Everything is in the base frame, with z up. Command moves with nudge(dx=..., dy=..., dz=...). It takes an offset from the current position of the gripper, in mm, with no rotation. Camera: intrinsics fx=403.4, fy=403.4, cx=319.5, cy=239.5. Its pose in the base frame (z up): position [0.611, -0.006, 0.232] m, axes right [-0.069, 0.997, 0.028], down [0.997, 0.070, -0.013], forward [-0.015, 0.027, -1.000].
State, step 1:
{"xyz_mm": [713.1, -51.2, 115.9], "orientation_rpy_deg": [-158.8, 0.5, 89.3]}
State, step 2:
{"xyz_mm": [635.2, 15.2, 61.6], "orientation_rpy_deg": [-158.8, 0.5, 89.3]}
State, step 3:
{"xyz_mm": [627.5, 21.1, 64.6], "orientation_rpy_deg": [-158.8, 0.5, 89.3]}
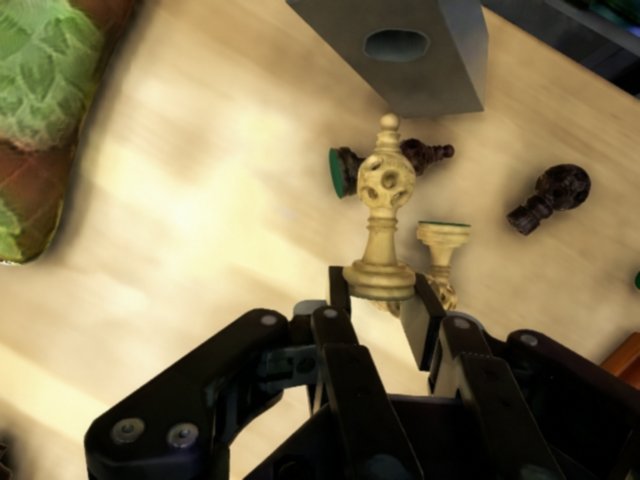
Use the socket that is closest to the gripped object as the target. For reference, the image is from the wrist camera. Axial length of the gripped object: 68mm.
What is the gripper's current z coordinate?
64.6 mm

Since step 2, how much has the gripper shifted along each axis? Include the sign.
[-7.7, 5.9, 3.0]

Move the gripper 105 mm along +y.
nudge(dx=0.0, dy=105.0, dz=0.0)
